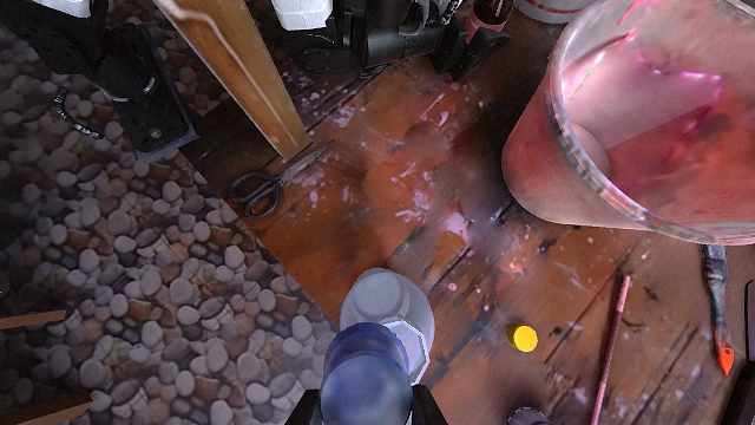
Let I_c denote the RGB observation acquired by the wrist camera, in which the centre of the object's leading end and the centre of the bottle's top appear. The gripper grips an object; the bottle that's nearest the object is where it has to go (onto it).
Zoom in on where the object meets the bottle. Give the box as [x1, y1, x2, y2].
[270, 225, 470, 425]
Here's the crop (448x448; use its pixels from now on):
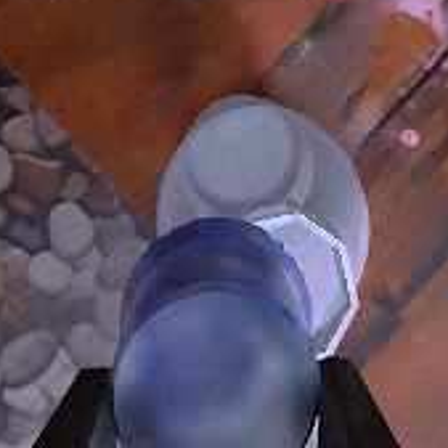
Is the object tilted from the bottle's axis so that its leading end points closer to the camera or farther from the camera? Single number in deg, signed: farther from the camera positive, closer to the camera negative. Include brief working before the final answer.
Leading end at (216, 312)
20 mm back along its center line: (215, 395)
If it were straight, that would be at (215, 371)
The difference has a component of 24.6 px farther from the camera
At about 8.04 px/mm, that's 24.6 / 8.04 = 3.1 mm
Its tail end leans asin(3.1 / 20) = 9° that way, so its leading end points closer to the camera
So: -9
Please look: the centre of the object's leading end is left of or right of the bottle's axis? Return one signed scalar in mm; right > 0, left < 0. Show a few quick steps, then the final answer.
Leading end at (216, 312), bottle at (285, 291)
Gap along the axis ≈ 4.6 mm
Pushed straight on, it lands at (216, 302)
Its miss has a component of 70.1 px left
Scale that way ≈ 5.46 px/mm
Offset = 70.1 / 5.46 = 12.8 mm
So: -12.8
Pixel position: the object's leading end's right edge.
(309, 297)
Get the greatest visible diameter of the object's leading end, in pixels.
194 px
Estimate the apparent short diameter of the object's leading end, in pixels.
187 px
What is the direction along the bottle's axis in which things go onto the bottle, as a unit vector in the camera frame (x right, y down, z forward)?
[-0.04, 0.20, 0.98]
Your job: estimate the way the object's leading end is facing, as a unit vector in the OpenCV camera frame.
[-0.03, 0.04, 1.00]
